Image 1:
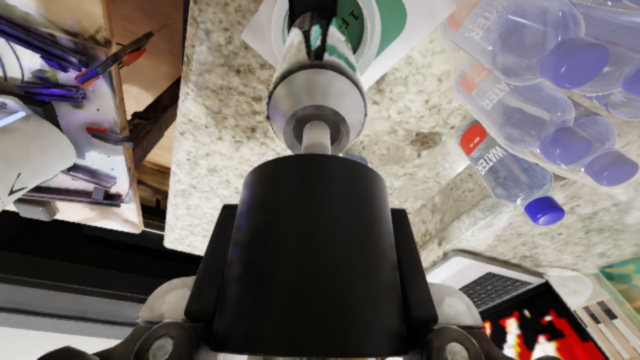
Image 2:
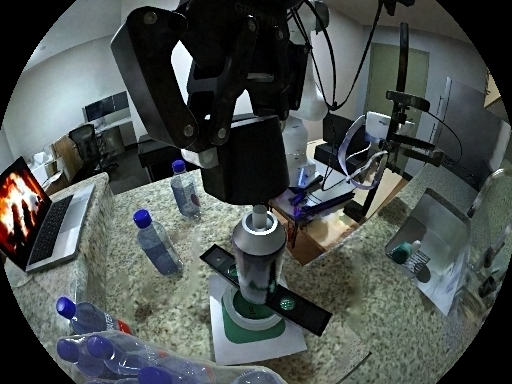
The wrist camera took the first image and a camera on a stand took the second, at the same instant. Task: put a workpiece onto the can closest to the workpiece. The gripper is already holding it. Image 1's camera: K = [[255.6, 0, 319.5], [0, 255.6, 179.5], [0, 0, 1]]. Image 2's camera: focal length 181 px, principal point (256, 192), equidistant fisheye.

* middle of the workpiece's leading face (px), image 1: (315, 195)
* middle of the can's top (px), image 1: (316, 154)
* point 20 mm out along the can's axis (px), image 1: (315, 188)
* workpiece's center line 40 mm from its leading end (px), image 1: (311, 320)
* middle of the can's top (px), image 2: (259, 208)
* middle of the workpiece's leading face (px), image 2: (255, 187)
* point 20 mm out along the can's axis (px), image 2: (260, 188)
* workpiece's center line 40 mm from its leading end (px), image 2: (242, 133)
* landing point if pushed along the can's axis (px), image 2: (255, 206)
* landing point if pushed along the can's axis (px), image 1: (315, 163)

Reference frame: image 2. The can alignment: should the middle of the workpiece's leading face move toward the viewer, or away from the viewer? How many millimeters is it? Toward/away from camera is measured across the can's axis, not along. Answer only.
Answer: toward, 2.8 mm

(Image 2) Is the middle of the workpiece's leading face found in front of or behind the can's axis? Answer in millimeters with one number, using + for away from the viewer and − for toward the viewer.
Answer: 2.8

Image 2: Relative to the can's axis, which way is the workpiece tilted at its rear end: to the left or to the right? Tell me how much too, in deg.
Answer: left, 12°

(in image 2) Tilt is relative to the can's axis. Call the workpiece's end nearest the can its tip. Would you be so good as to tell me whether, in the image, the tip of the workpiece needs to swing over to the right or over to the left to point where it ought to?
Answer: It needs to swing 12° over to the left.

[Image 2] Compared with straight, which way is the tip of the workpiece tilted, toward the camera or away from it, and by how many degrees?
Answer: Toward the camera, 10°

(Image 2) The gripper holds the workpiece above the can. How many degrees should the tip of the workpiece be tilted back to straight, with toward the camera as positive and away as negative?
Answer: -10°
